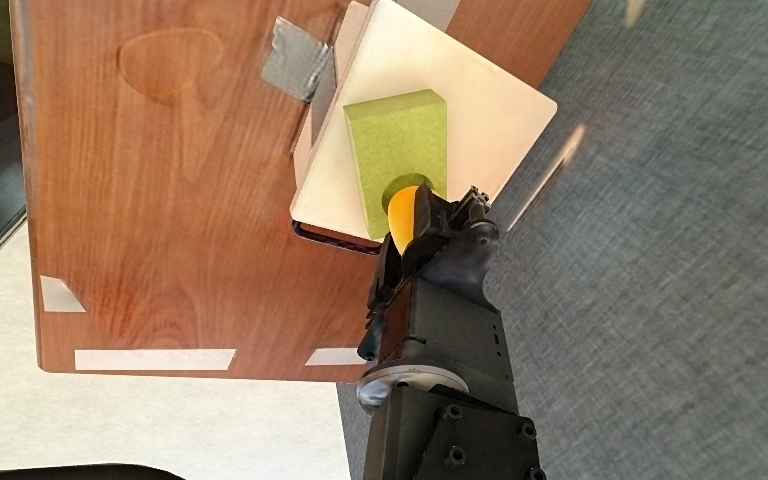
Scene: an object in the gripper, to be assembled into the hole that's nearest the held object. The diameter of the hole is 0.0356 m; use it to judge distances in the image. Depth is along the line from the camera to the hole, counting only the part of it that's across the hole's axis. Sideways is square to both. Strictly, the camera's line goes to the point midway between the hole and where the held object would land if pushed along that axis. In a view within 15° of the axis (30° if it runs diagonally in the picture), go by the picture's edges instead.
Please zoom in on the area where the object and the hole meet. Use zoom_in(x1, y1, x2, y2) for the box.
zoom_in(360, 150, 480, 270)
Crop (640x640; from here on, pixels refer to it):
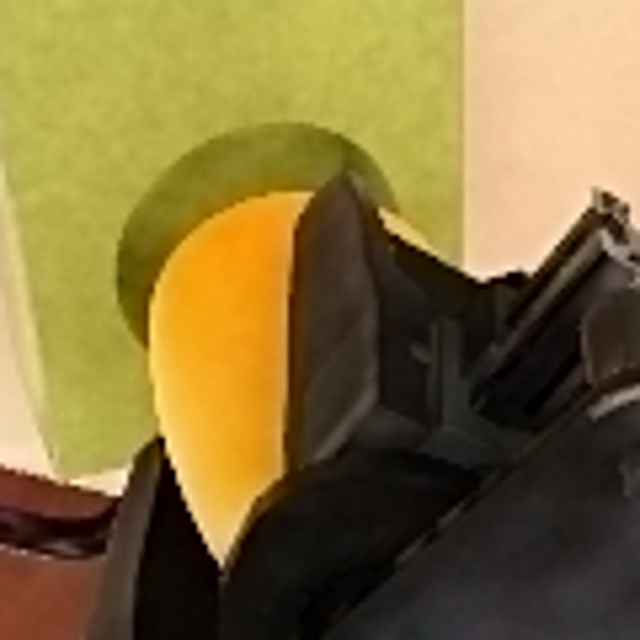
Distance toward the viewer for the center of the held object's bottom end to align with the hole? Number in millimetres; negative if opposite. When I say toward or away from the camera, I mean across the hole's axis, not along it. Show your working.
Leading end at [303, 322], hole at [259, 257]
Gap along the axis ≈ 15.2 mm
Pushed straight in, it lands at [263, 254]
Its miss has a component of 0.2 px toward the viewer
Scale that way ≈ 6.79 px/mm
Offset = 0.2 / 6.79 = 0.0 mm
Answer: 0.0
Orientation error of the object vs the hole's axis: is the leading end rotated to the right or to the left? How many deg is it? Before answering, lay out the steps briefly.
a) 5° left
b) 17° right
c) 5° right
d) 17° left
Leading end at [303, 322]
10 mm back along its center line: [302, 372]
If it were straight, that would be at [331, 370]
The difference has a component of 26.3 px to the left
At about 9.17 px/mm, that's 26.3 / 9.17 = 2.9 mm
Its rear end leans asin(2.9 / 10) = 17° that way, so its leading end points to the right
Answer: b
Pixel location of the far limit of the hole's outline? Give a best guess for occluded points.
[317, 356]
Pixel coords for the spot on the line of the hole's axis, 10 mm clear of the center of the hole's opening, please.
[284, 301]
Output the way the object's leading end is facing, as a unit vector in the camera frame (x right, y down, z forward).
[0.08, -0.62, 0.78]
